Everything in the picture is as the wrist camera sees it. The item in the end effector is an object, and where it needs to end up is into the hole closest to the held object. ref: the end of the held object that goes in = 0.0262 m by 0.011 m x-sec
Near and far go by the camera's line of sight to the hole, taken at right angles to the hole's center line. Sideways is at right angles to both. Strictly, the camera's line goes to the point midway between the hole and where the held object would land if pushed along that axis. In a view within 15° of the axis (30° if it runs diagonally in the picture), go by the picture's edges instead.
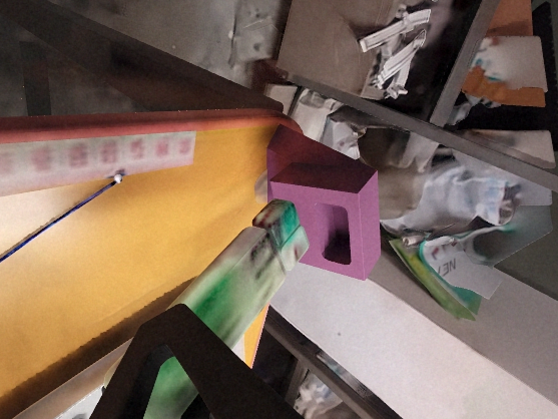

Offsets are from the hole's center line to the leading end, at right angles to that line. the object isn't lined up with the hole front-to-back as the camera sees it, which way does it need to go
back, away from the camera
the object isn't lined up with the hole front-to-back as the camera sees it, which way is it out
forward, toward the camera
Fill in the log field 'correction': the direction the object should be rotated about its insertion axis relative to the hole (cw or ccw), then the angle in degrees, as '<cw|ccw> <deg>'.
cw 3
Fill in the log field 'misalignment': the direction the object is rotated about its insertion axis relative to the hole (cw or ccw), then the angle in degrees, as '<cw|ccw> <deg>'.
ccw 3
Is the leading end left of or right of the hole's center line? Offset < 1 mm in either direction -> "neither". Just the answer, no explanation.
Left
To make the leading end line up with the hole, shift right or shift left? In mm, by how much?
Right, 15.7 mm
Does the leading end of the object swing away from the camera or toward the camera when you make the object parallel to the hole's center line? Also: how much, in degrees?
Away, 10°
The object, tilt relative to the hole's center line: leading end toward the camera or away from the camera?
Toward
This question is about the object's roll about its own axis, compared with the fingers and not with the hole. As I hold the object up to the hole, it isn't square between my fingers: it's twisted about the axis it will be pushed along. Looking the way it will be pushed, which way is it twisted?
Clockwise
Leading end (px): (294, 221)
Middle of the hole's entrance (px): (333, 234)
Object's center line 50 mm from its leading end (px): (212, 317)
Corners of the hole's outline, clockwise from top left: (313, 201), (347, 207), (352, 267), (321, 258)
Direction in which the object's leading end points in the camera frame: [0.58, -0.61, 0.54]
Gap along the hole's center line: 10.5 mm
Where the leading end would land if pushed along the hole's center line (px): (307, 208)
